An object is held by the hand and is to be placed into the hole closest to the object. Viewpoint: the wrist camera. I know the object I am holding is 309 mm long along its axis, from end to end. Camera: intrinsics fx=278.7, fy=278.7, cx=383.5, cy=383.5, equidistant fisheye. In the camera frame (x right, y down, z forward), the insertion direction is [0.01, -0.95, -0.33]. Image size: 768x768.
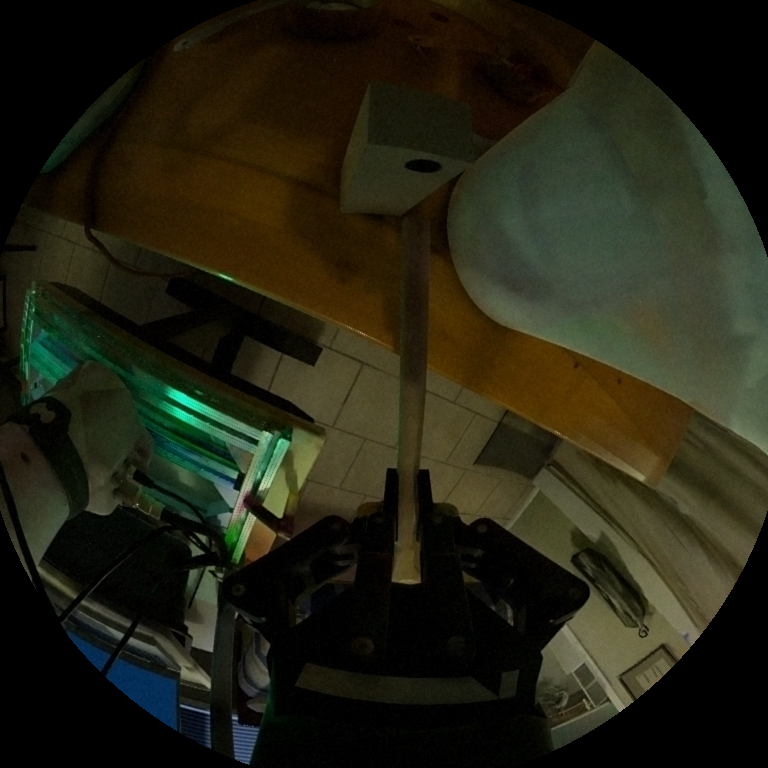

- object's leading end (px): [416, 216]
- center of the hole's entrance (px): [423, 166]
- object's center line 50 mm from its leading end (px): [415, 329]
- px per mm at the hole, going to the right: 2.3
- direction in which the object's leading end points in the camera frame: [0.00, -0.95, -0.32]
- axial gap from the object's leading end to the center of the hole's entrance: 24 mm
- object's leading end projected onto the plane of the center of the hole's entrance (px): [416, 168]
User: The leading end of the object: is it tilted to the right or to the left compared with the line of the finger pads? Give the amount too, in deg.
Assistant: left, 1°
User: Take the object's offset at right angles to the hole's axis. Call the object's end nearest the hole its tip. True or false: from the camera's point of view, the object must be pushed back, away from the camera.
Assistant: False
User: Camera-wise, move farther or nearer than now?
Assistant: Nearer
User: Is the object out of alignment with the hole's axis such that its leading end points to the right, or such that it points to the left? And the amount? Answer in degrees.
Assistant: left, 1°
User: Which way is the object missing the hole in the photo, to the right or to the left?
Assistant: It's missing it to the left.
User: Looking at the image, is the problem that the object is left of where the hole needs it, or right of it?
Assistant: It's left of it.
